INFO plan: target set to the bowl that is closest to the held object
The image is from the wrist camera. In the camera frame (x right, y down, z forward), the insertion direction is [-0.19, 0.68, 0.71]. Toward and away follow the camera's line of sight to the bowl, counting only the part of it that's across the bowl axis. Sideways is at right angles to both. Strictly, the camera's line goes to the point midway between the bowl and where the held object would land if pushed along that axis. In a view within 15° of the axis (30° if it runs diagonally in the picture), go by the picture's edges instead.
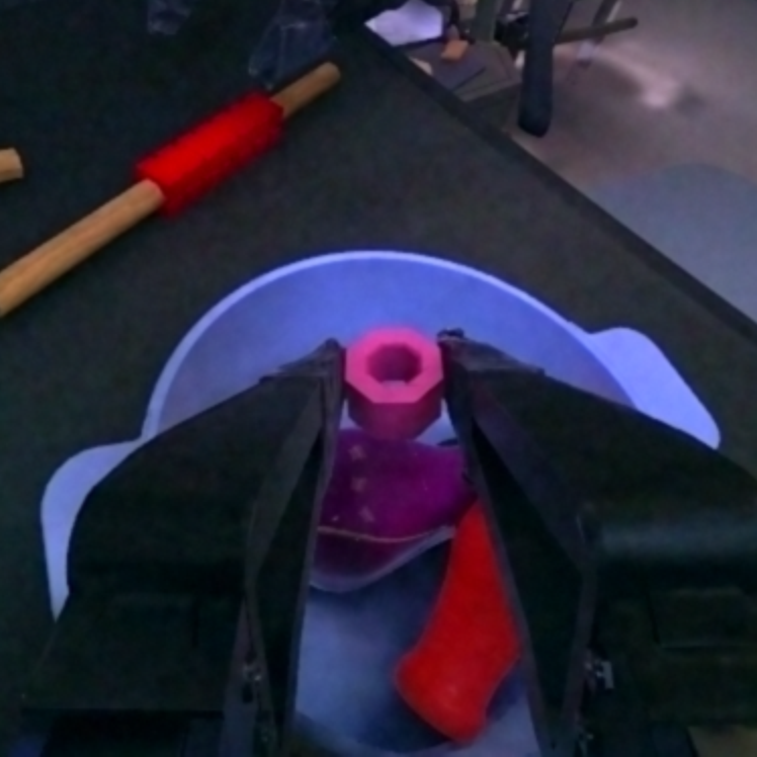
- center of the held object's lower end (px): (394, 401)
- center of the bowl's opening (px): (424, 443)
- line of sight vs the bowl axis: 34 degrees
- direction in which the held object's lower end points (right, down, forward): [0.06, 0.75, 0.66]
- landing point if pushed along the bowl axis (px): (388, 415)
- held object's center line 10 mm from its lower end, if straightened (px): (405, 375)
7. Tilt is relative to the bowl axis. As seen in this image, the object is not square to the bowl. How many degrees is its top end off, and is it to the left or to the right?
15 degrees, to the left
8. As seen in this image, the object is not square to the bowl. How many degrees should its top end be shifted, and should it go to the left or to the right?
15 degrees, to the right
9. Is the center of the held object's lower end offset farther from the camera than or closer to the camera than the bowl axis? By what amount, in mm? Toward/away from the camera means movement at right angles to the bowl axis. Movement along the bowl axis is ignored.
farther, 2 mm
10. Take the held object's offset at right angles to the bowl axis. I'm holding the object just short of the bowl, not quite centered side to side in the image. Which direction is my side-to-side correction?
Rightward.
